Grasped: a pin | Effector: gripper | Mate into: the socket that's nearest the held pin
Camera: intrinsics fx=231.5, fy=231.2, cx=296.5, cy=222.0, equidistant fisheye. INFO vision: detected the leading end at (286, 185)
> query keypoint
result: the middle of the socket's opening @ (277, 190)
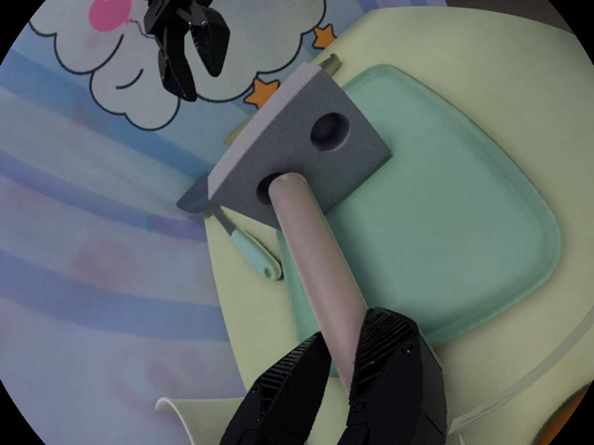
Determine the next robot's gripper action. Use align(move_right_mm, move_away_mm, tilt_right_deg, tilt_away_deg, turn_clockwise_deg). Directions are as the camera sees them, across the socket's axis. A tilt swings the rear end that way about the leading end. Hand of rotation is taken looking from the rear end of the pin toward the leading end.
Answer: align(-8.4, 3.6, 2, -11, 0)
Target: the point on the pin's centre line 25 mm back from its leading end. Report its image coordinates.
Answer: (297, 210)
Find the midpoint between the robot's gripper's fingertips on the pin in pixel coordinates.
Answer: (350, 323)
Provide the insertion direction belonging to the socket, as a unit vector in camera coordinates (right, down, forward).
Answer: [-0.31, -0.68, 0.66]
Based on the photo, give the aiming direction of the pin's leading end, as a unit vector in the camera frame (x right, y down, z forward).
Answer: [-0.33, -0.80, 0.50]
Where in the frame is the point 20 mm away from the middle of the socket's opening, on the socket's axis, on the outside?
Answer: (283, 206)
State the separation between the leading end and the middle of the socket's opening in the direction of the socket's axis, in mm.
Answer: 4.0 mm
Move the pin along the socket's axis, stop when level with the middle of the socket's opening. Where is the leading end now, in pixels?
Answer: (285, 182)
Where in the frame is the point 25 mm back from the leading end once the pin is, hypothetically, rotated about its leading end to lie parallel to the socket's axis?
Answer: (296, 205)
